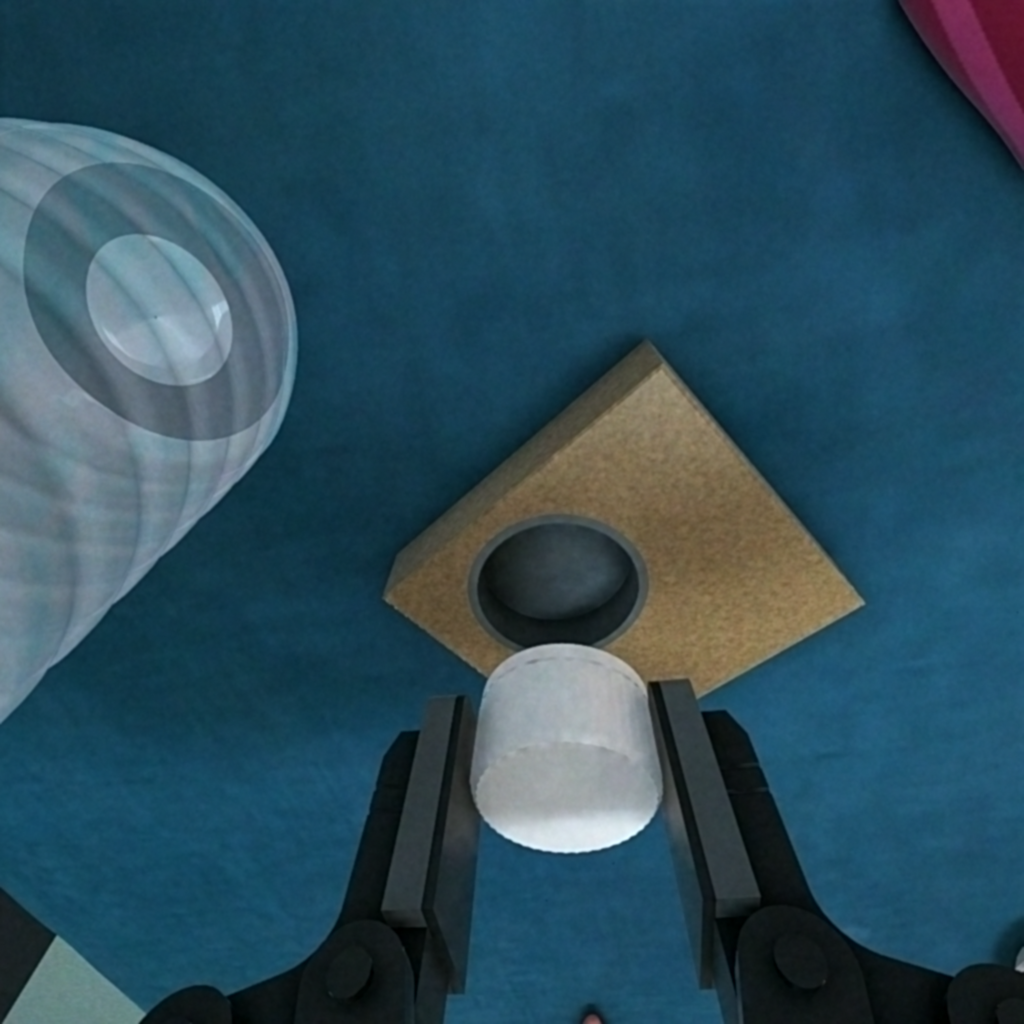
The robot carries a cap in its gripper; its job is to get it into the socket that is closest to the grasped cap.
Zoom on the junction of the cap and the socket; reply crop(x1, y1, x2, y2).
crop(330, 440, 800, 910)
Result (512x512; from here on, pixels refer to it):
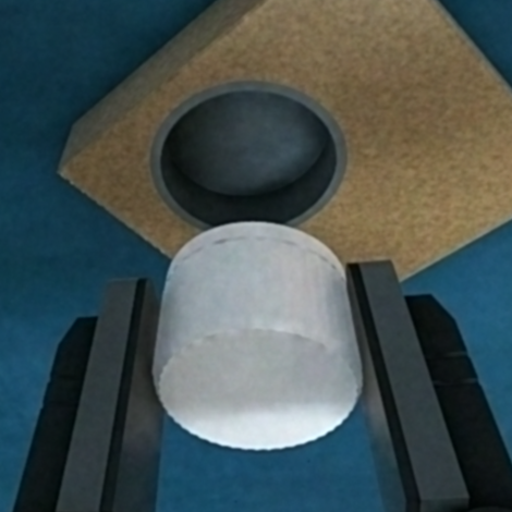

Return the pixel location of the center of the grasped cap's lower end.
(254, 288)

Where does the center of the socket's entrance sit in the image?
(247, 165)

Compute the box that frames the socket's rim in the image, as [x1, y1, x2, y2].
[160, 90, 336, 230]

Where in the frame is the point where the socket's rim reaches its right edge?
(337, 161)

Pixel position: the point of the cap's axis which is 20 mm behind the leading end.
(258, 392)

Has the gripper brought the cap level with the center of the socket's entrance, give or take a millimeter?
No

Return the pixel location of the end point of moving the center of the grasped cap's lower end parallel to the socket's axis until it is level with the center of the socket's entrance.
(248, 184)

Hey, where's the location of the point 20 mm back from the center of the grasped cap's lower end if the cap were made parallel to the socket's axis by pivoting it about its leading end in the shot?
(260, 391)

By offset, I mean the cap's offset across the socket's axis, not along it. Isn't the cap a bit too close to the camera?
No

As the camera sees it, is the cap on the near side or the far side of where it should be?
the far side
